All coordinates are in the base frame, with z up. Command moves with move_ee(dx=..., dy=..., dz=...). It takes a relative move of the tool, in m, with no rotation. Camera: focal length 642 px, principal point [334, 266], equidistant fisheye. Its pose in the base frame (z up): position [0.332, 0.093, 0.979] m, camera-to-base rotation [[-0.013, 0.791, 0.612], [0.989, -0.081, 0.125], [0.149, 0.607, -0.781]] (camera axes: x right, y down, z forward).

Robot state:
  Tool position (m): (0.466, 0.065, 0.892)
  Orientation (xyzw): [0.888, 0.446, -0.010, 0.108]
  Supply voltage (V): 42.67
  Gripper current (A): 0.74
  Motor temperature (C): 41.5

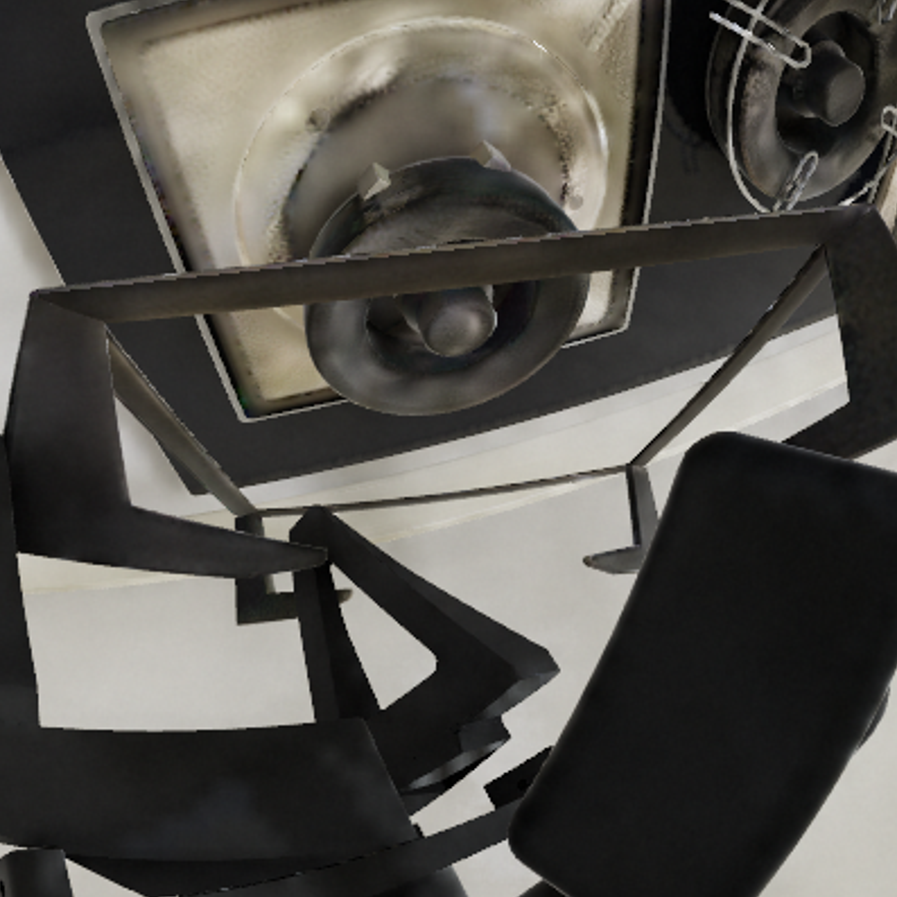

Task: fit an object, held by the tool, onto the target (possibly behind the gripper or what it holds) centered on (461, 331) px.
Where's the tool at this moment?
(0.466, 0.065, 0.892)
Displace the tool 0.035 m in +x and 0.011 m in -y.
move_ee(dx=0.035, dy=-0.011, dz=0.000)
